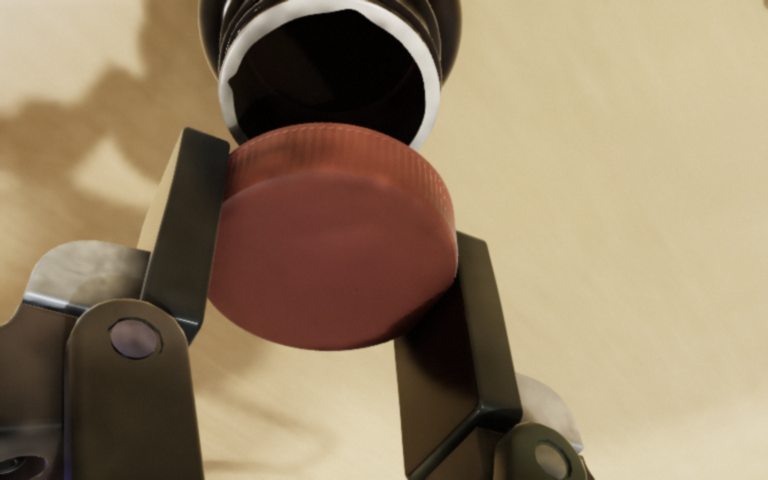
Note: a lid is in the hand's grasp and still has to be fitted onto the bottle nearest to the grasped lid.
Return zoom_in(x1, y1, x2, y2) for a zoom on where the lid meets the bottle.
zoom_in(140, 0, 600, 460)
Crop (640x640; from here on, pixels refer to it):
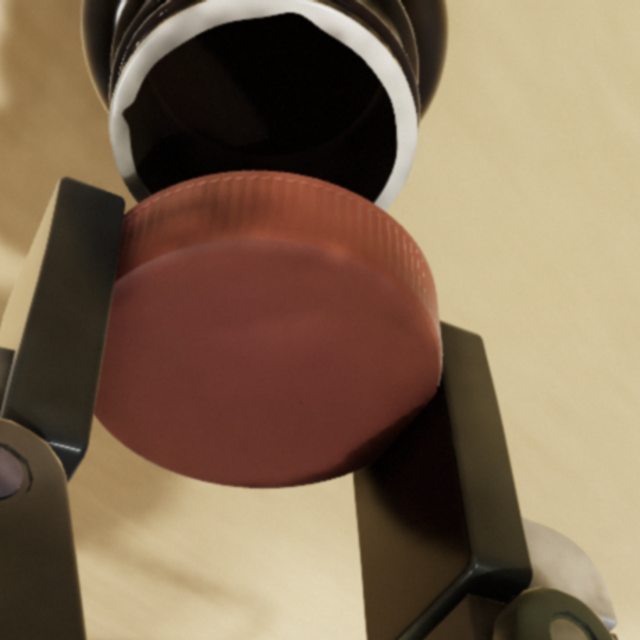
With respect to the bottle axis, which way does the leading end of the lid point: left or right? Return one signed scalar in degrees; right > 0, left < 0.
1.2
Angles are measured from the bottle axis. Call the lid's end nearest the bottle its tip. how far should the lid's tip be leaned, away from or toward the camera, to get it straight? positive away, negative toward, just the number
+2.5°
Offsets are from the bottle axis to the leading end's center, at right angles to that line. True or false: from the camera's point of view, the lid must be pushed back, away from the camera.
False
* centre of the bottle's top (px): (264, 142)
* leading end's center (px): (262, 312)
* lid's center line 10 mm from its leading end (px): (259, 374)
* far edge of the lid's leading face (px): (259, 425)
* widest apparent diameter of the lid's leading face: 352 px
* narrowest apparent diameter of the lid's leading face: 255 px
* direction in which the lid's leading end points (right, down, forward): [-0.02, -0.70, 0.71]
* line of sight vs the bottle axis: 32.0°
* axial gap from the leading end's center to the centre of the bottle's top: 10 mm
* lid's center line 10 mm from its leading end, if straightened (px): (261, 371)
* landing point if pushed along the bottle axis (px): (263, 260)
